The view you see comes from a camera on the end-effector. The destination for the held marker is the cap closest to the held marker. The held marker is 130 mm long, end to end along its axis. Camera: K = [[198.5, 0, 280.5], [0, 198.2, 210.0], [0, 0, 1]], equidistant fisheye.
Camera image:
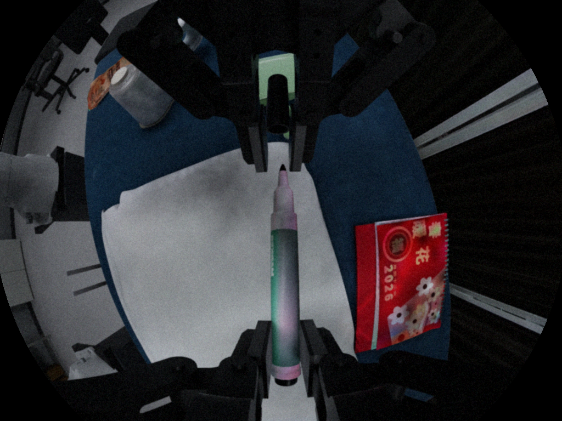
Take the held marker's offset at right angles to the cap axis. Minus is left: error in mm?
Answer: 3 mm
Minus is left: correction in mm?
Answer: -3 mm
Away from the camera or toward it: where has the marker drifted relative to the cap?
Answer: Away from it
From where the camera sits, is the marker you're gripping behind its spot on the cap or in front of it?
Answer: Behind
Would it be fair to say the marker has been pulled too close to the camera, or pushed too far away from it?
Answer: pushed
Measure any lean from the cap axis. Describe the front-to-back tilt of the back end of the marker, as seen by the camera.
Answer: Leaning toward the camera
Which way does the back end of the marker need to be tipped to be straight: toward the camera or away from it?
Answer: The back end needs to be tipped away from the camera.
